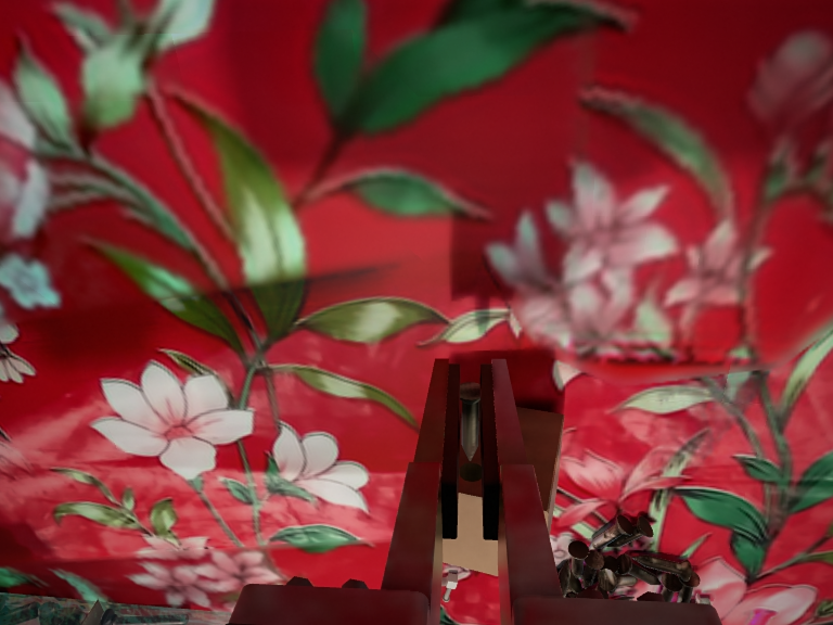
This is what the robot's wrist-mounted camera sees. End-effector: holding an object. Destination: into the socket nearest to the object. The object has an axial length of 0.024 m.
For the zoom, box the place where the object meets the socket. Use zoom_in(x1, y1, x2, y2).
zoom_in(350, 340, 540, 530)
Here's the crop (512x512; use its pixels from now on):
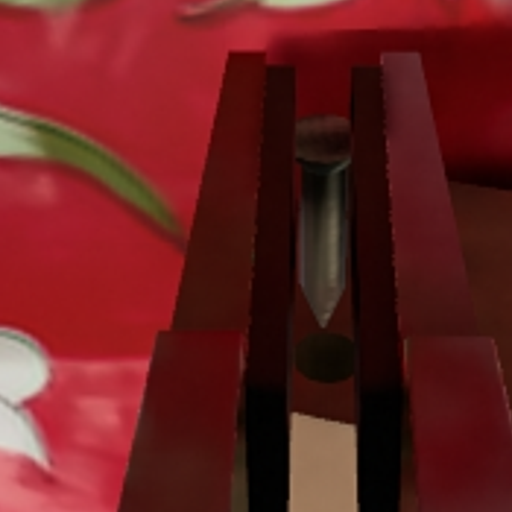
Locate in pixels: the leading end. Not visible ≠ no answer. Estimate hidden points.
[322, 325]
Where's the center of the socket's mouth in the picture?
[326, 357]
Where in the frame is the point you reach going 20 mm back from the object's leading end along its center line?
[323, 172]
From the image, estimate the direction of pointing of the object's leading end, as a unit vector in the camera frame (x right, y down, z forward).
[0.04, 0.88, 0.47]
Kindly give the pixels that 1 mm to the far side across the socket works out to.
6.7
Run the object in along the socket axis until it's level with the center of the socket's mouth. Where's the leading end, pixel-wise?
[323, 380]
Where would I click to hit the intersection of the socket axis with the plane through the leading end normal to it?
[326, 302]
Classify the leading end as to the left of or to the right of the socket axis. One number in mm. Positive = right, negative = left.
0
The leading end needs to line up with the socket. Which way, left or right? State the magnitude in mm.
0 mm
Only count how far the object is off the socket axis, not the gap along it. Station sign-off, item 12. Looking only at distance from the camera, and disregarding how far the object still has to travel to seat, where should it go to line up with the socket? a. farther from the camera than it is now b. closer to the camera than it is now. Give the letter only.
a
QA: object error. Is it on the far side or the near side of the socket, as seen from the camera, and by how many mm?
Near side, 4 mm
